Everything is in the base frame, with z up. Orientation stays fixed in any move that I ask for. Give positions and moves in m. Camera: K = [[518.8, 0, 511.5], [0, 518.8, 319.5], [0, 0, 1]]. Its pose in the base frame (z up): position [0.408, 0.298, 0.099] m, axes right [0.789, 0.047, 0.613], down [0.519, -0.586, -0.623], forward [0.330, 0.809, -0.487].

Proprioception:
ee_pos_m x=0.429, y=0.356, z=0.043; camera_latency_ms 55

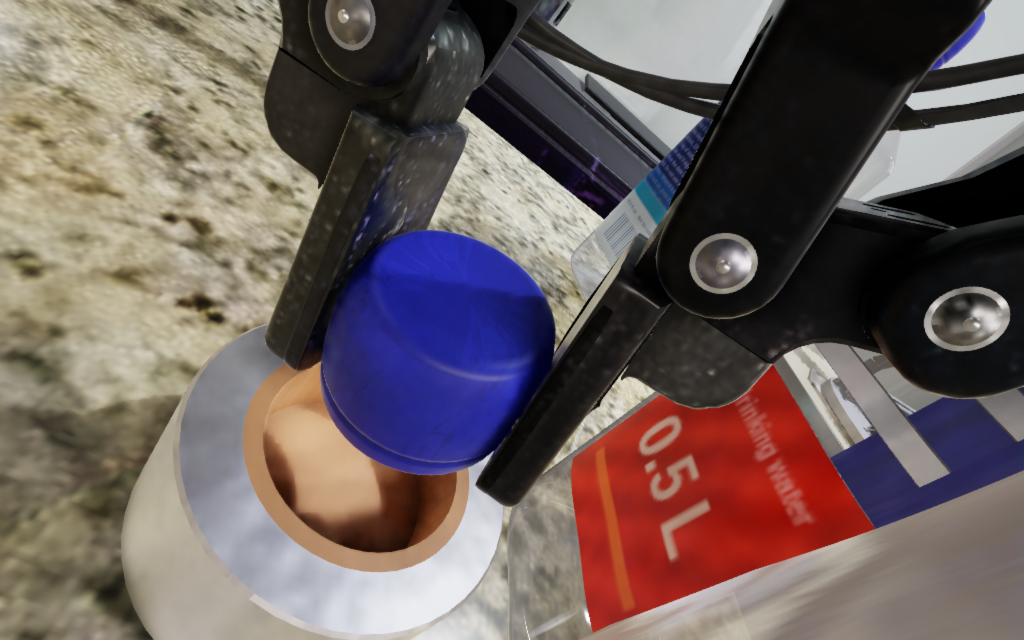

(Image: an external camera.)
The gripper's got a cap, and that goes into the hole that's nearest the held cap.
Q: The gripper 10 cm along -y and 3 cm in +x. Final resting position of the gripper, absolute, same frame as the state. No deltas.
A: x=0.459, y=0.256, z=0.043
